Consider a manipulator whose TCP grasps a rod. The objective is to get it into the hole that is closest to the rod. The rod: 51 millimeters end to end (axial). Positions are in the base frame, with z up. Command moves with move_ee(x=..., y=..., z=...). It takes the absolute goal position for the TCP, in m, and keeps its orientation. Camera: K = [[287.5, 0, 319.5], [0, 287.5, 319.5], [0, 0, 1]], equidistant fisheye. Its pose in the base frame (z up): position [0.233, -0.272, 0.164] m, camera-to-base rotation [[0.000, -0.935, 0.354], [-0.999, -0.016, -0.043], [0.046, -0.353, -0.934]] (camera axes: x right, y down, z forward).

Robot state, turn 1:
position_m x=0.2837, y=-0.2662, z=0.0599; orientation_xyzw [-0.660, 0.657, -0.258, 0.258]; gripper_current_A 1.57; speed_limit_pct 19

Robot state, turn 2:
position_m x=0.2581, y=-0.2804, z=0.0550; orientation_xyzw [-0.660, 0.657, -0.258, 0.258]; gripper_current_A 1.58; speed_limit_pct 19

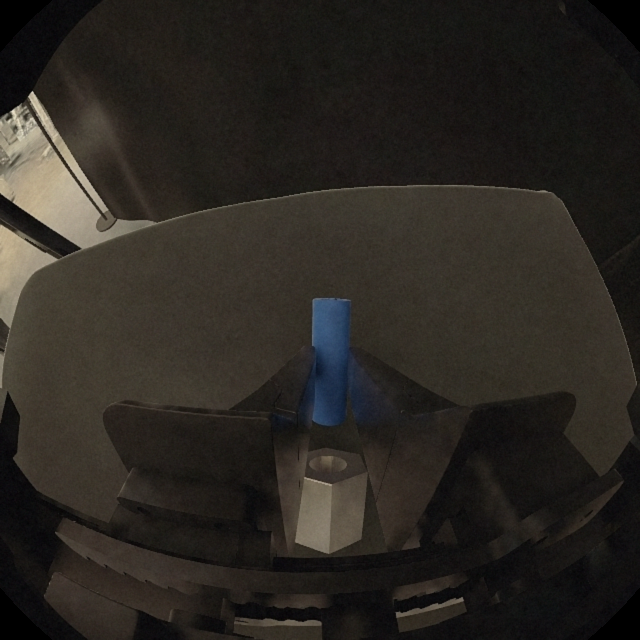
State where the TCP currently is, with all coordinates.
x=0.2581, y=-0.2804, z=0.0550
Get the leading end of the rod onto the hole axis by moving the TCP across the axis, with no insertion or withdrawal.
move_ee(x=0.2579, y=-0.2805, z=0.0556)
